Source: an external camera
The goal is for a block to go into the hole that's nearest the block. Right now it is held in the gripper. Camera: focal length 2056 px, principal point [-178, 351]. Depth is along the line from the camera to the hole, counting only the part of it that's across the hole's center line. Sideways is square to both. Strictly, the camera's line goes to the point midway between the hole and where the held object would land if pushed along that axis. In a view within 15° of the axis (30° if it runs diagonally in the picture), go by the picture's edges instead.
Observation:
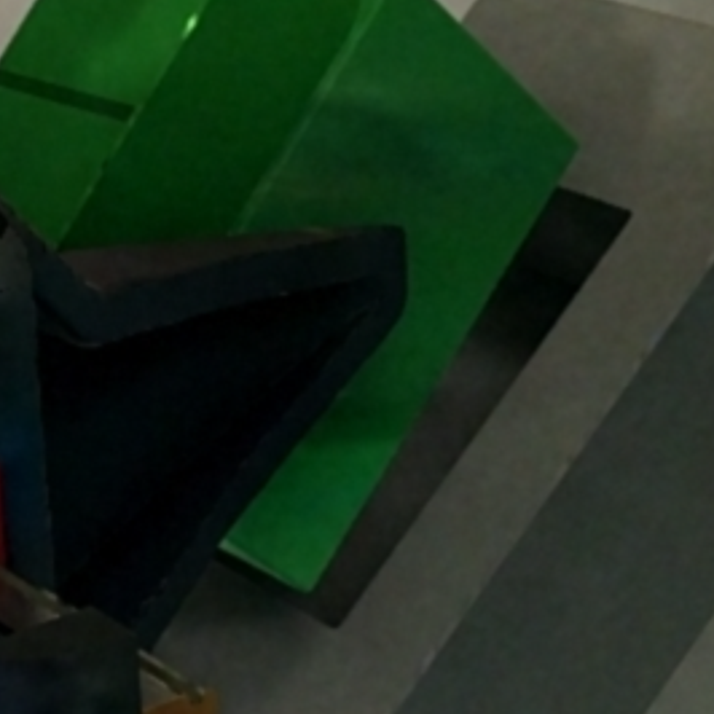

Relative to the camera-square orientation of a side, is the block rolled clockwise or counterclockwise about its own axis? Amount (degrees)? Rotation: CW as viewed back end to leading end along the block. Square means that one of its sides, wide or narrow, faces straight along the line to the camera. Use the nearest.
Counterclockwise, 13°
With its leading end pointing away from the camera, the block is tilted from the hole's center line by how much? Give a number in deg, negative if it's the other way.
-6
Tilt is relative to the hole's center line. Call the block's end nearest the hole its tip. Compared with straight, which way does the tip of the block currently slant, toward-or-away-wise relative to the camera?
Toward the camera
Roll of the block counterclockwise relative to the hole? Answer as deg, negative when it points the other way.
0
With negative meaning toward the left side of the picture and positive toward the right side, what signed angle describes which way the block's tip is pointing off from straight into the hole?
+10°
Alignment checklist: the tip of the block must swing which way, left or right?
left
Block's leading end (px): [355, 334]
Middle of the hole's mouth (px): [384, 372]
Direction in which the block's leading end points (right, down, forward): [0.71, 0.45, 0.54]
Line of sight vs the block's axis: 46°
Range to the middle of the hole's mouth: 26.8 cm
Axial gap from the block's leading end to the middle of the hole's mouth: 8.9 mm
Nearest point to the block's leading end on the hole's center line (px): [356, 336]
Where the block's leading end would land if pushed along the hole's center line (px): [383, 370]
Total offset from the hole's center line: 0.3 mm
